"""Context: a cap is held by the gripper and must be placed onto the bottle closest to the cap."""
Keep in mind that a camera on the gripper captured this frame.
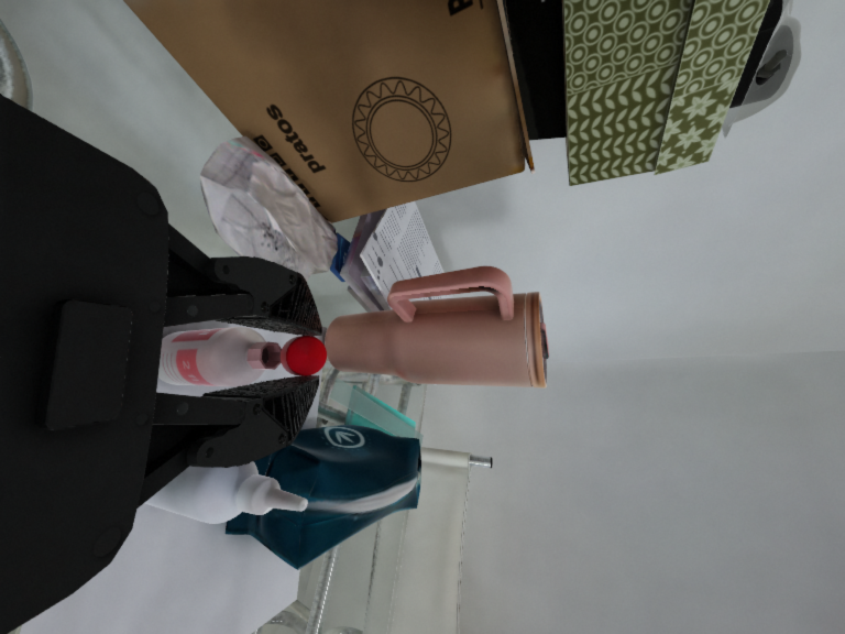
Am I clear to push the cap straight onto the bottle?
Not yet. Tilt the cap's tail end 29 degrees further from the camera, pivoting on its leading end. Shift the cap 0.21 cm further from the camera. Then push it straight on.
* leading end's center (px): (300, 355)
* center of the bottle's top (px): (271, 355)
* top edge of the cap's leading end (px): (300, 336)
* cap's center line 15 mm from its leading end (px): (307, 355)
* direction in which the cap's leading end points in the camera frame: [-0.59, 0.11, 0.80]
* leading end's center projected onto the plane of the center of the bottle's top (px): (269, 356)
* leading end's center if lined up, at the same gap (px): (303, 354)
